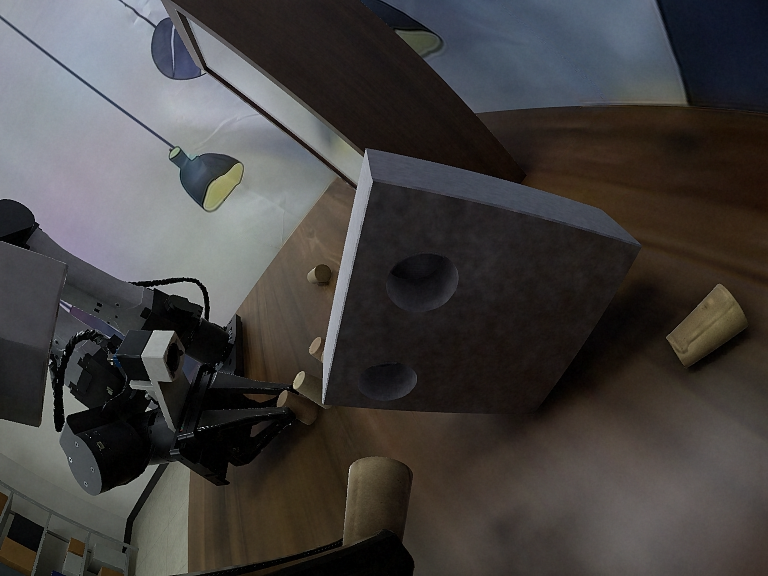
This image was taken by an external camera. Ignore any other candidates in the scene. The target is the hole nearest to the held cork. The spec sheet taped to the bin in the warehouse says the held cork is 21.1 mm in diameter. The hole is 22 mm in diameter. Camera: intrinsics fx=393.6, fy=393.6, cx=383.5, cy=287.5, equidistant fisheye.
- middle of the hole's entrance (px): [387, 382]
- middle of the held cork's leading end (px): [380, 473]
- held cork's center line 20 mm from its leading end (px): [374, 526]
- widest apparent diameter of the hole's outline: 60 px
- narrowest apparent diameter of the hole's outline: 38 px
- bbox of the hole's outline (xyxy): [357, 362, 416, 400]
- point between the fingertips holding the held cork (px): [375, 551]
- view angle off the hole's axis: 50°
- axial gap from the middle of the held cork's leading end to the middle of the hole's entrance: 34 mm
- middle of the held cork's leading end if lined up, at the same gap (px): [397, 461]
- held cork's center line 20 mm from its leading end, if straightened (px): [386, 528]
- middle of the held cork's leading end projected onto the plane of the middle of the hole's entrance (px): [373, 396]

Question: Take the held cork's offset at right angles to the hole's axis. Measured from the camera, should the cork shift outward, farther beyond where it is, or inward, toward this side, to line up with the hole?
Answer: Inward

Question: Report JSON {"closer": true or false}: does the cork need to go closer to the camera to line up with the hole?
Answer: {"closer": true}

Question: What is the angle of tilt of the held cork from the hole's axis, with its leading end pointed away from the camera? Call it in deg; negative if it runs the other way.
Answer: 6

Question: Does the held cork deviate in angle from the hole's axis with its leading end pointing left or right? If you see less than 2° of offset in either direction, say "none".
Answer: right

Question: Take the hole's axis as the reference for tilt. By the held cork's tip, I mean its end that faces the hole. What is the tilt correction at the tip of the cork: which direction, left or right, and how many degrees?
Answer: Left, 10°

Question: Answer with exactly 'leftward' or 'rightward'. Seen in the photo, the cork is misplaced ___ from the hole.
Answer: leftward

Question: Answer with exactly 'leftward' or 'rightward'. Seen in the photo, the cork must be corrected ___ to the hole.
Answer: rightward
